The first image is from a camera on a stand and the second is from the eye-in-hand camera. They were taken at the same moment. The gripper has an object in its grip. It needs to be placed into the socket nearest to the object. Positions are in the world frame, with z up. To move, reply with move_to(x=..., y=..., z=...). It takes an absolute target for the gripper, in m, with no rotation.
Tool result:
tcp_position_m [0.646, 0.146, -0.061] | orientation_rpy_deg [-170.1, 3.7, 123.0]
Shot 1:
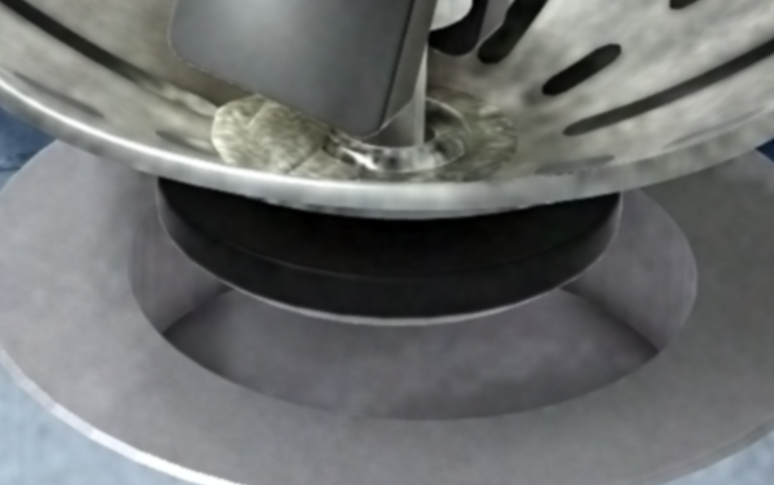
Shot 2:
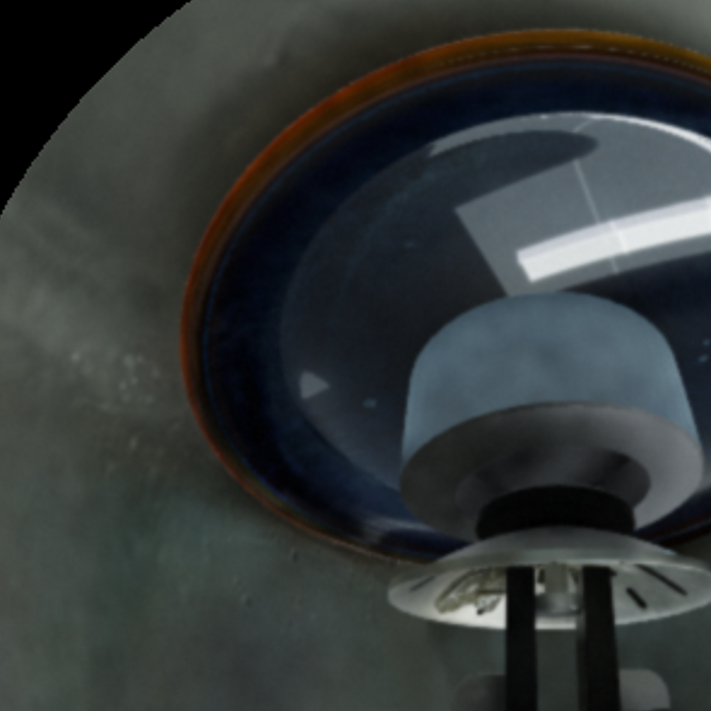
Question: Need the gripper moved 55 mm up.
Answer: move_to(x=0.646, y=0.146, z=-0.006)
